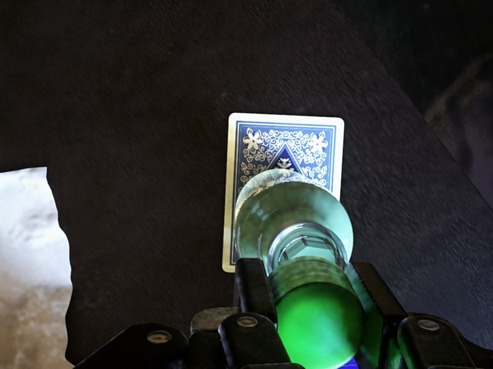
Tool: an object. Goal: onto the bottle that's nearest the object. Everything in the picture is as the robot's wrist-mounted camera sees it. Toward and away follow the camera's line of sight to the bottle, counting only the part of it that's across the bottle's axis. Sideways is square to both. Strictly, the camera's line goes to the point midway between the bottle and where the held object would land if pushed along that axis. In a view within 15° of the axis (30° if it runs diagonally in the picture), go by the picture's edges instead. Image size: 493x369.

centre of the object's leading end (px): [306, 298]
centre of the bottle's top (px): [314, 275]
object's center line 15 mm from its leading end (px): [315, 324]
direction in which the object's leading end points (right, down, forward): [-0.05, -0.25, 0.97]
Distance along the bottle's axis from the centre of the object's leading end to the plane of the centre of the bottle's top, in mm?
Hard to tell from nearly end-on: roughly 0 to 17 mm. A look from the side would help.
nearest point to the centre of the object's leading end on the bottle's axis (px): [318, 282]
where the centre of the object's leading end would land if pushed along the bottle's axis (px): [303, 291]
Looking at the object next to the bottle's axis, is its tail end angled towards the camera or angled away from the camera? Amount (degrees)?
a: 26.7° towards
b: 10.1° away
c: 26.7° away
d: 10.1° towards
b
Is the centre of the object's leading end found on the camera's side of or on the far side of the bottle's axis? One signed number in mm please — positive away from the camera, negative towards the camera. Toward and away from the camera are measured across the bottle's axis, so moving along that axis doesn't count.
2.6
